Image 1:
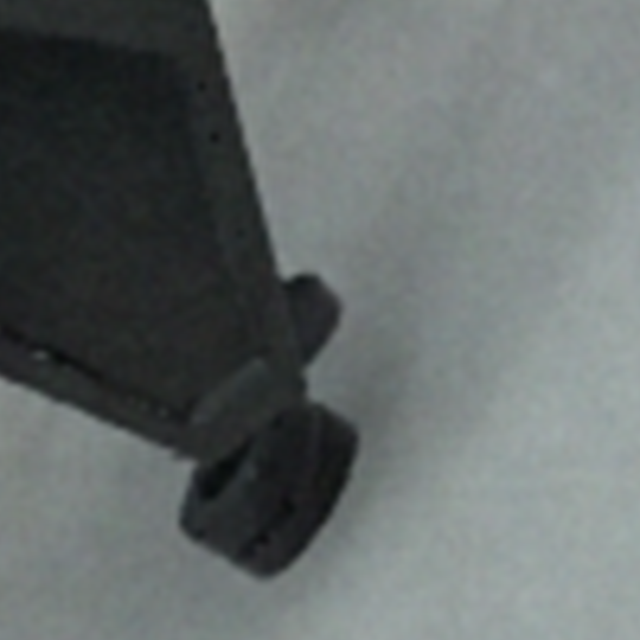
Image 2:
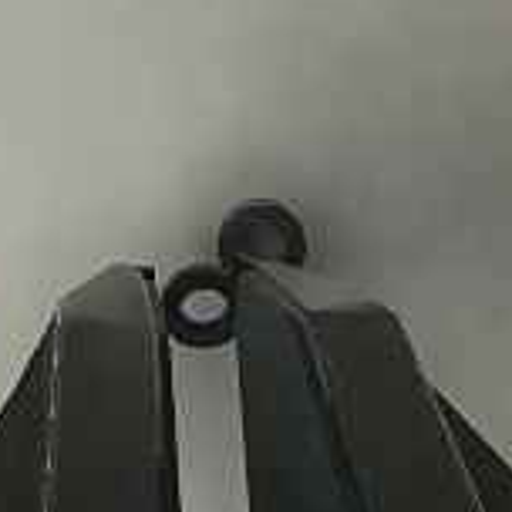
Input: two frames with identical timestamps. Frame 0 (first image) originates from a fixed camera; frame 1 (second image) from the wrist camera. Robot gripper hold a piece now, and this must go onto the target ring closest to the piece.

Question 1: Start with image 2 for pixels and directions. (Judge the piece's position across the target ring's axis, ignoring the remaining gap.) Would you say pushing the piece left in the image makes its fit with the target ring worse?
Yes

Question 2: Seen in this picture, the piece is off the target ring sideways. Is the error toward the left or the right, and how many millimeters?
Toward the left, 6.2 mm

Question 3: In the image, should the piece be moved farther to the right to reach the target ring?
Yes

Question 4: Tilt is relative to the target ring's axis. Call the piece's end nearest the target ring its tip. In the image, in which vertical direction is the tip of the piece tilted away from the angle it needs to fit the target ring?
Up

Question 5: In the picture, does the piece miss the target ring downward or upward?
It misses downward in the picture.

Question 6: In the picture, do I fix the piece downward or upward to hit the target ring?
Fix it upward in the picture.
